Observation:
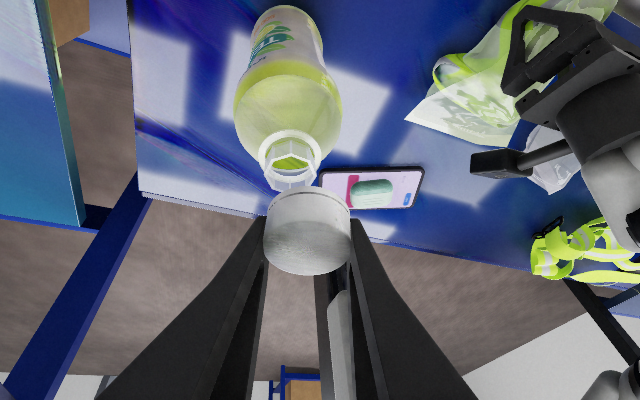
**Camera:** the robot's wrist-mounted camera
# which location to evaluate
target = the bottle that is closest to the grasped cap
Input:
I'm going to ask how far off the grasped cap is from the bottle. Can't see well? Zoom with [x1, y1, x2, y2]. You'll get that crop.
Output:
[200, 90, 420, 310]
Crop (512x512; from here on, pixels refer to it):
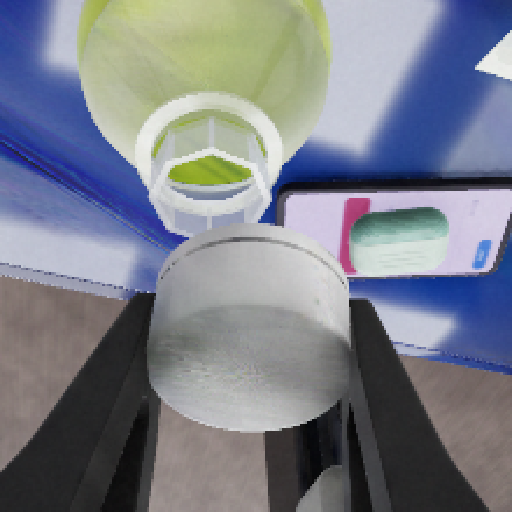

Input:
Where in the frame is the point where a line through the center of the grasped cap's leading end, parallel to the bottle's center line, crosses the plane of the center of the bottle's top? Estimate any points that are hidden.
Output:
[244, 172]

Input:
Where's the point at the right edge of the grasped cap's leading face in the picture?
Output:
[348, 298]

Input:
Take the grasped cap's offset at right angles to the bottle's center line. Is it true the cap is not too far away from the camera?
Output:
Yes

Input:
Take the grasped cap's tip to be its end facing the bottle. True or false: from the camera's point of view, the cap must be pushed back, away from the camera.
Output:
True

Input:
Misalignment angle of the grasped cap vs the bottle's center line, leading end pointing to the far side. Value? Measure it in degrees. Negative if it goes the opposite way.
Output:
0

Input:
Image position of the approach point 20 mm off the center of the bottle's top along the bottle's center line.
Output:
[210, 266]

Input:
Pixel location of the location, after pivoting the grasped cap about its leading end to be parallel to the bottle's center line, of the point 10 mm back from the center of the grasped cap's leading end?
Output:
[256, 344]

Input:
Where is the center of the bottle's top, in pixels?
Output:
[210, 198]

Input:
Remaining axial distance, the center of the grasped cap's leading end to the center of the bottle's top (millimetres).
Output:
33.9 mm

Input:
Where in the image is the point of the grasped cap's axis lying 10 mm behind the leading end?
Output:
[250, 344]
